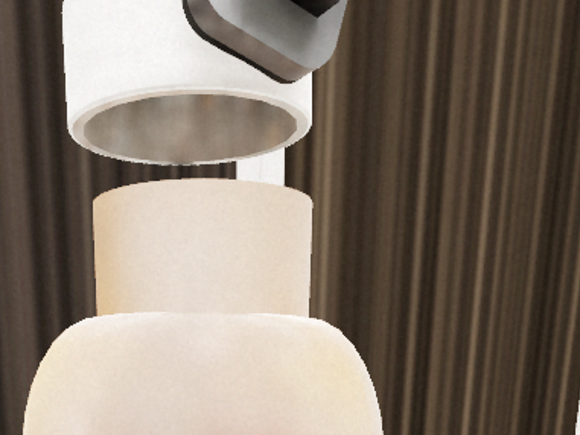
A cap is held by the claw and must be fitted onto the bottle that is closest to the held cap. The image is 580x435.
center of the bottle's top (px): (202, 207)
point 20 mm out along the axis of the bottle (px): (201, 70)
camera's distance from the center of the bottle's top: 13.6 cm
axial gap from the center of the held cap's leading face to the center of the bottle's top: 12.7 mm
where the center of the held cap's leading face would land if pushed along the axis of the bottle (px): (190, 214)
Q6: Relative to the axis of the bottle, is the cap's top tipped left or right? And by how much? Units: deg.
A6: left, 1°
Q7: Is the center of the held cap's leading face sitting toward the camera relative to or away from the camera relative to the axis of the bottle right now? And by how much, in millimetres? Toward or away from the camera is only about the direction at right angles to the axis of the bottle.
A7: away, 5.4 mm
